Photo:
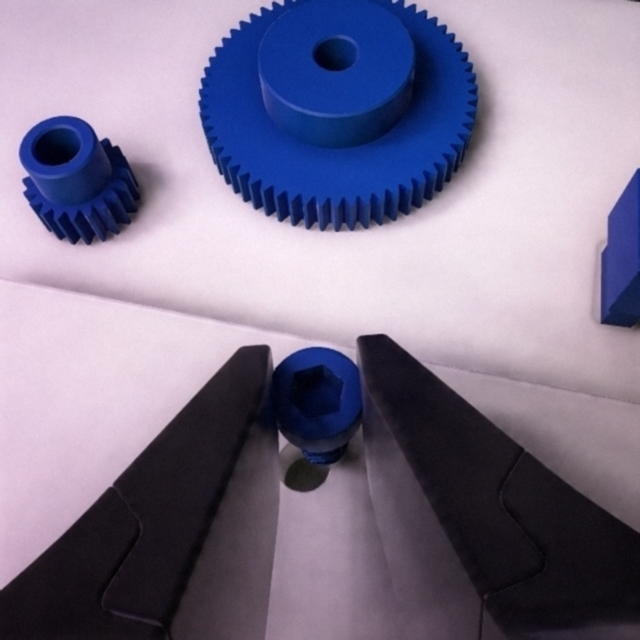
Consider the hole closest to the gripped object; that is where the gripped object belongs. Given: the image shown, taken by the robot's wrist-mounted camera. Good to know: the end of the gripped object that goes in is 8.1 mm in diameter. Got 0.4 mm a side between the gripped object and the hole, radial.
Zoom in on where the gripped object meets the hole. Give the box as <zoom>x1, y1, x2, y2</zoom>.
<zoom>230, 360, 400, 530</zoom>
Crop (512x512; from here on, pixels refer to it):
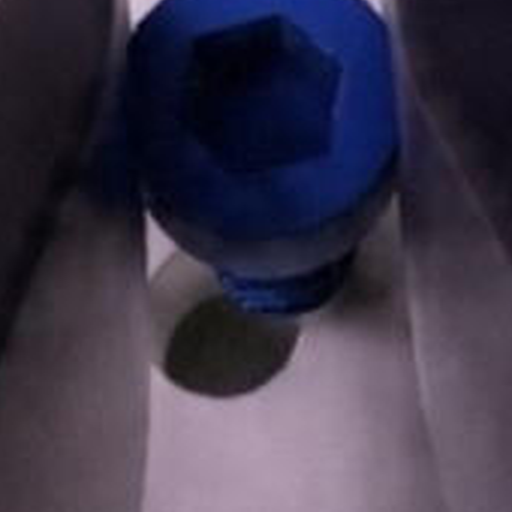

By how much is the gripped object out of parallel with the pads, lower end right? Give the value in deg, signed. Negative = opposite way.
0.4
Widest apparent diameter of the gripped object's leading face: 148 px
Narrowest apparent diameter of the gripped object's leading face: 143 px
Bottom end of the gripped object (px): (282, 244)

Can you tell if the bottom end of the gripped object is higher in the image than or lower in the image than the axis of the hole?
Higher

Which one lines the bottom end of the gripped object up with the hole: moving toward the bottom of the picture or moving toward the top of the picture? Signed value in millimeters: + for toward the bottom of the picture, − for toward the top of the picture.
3.1
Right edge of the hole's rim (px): (302, 314)
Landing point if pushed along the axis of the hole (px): (284, 259)
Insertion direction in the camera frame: [0.04, 0.41, 0.91]
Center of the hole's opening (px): (222, 315)

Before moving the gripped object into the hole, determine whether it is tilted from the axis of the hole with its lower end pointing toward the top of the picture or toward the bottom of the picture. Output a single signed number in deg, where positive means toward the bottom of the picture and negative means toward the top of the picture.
-1.1
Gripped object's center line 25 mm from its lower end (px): (263, 116)
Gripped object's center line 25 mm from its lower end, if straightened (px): (262, 105)
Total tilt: 1.1°
